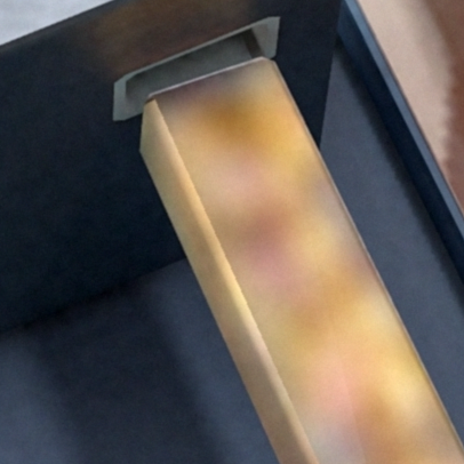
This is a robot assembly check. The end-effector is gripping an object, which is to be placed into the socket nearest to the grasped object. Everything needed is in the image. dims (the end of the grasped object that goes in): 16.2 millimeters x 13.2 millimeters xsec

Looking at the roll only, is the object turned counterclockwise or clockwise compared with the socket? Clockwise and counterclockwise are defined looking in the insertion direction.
Clockwise
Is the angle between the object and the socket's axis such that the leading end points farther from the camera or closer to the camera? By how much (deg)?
8° farther
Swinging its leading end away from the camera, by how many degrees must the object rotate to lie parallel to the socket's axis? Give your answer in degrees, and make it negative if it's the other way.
-8
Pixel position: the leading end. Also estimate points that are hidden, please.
[202, 97]
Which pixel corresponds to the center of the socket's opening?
[195, 69]
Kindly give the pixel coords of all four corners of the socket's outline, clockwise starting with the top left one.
[125, 78], [268, 20], [264, 60], [124, 116]
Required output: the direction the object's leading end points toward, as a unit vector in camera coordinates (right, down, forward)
[-0.39, -0.83, 0.40]
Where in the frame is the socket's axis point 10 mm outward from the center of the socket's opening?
[231, 148]
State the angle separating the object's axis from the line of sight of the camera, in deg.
66
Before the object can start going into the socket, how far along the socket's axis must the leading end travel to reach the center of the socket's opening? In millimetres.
3.4 mm
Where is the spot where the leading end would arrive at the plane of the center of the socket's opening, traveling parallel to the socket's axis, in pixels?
[190, 70]
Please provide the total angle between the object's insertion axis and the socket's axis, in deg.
8
